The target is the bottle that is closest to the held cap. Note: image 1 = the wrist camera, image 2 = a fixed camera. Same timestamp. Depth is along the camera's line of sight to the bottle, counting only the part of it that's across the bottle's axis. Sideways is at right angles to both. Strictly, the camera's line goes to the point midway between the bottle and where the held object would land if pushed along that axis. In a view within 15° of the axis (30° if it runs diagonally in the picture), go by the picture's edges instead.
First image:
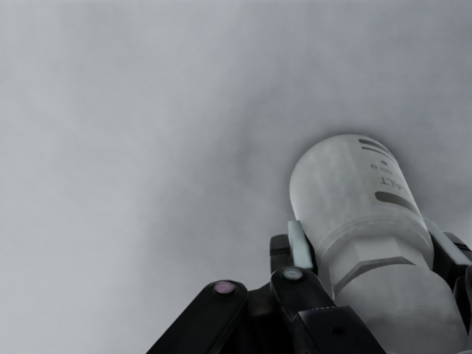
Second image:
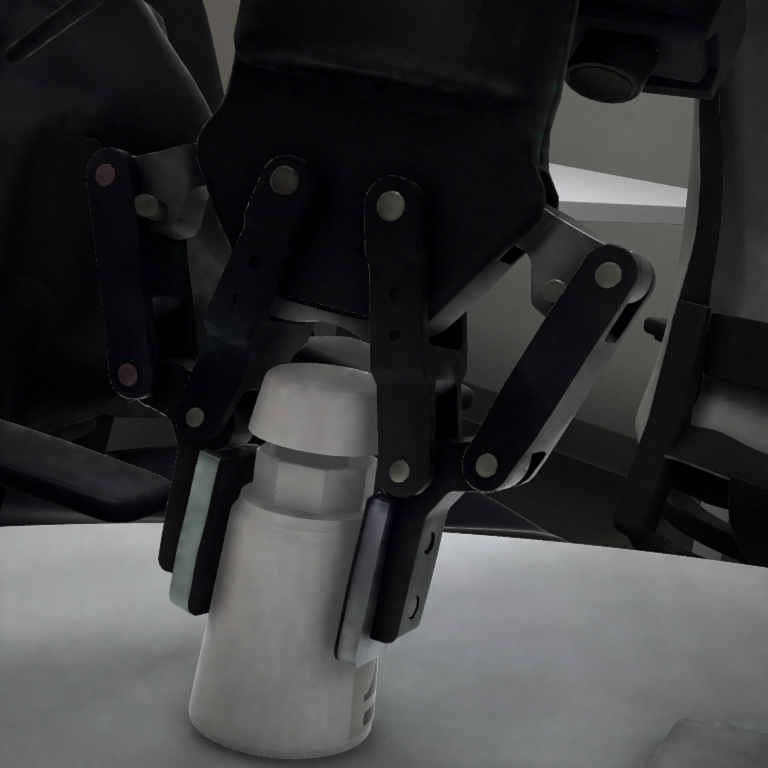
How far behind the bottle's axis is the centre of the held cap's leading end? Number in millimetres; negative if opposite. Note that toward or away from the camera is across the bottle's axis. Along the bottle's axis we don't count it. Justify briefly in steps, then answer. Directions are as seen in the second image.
The second image: leading end at [320, 436], bottle at [318, 453]
The first image: leading end at [391, 316], bottle at [383, 297]
Let g be the gap along the axis, d the offset away from the second image's camera, and s the offset to the right in the second image
s ≈ 0.1 mm
In the second image it looks 4.1 mm out along the axis: 0.97 g + 0.26 d = 4.1
In the first image it looks 5.1 mm out along the axis: 0.69 g - 0.73 d - 0.04 s = 5.1
Solving: g = 4.9 mm, d = -2.4 mm
Answer: -2.4
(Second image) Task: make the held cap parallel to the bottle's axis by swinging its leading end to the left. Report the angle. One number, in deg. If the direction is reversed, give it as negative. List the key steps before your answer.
Leading end at [320, 436]
10 mm back along its center line: [327, 393]
If it were straight, that would be at [326, 393]
The difference has a component of 1.2 px to the right
At about 4.4 px/mm, that's 1.2 / 4.4 = 0.3 mm
Its rear end leans asin(0.3 / 10) = 2° that way, so its leading end points to the left
Answer: -2
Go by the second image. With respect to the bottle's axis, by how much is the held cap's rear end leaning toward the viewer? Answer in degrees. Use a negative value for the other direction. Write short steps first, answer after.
Leading end at [320, 436]
10 mm back along its center line: [327, 393]
If it were straight, that would be at [326, 393]
The difference has a component of 0.1 px away from the viewer
At about 0.95 px/mm, that's 0.1 / 0.95 = 0.1 mm
Its rear end leans asin(0.1 / 10) = 1° that way, so its leading end points toward the viewer
Answer: -1
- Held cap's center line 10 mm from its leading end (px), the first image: [402, 344]
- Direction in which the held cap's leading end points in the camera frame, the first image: [0.03, -0.44, 0.90]
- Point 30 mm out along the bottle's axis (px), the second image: [334, 326]
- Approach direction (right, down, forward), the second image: [-0.13, 0.97, 0.21]
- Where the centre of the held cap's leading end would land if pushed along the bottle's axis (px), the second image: [318, 456]
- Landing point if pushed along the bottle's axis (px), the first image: [386, 303]
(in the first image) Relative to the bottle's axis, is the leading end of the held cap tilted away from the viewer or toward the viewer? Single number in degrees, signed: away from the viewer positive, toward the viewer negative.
1
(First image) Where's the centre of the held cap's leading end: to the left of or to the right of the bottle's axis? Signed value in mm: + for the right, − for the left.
0.3
